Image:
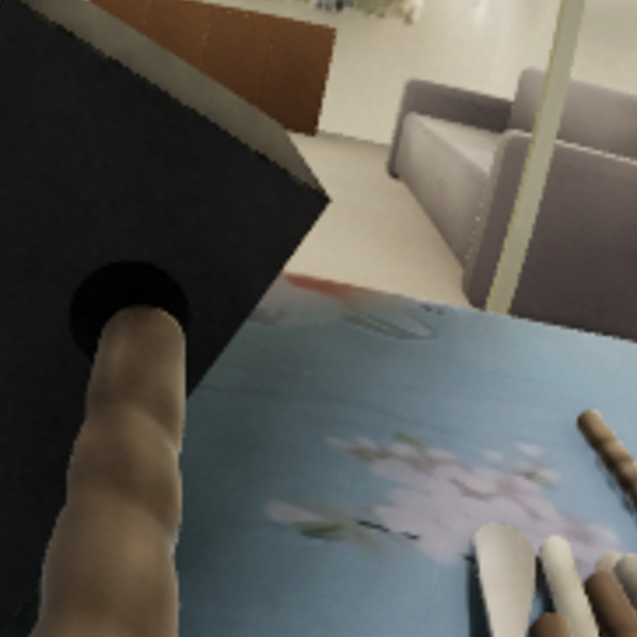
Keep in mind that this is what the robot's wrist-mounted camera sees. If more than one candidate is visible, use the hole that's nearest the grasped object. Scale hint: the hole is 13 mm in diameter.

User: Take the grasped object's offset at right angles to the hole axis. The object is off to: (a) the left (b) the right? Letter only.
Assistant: b
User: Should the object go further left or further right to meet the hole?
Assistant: left
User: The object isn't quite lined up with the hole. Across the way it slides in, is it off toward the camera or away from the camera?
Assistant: toward
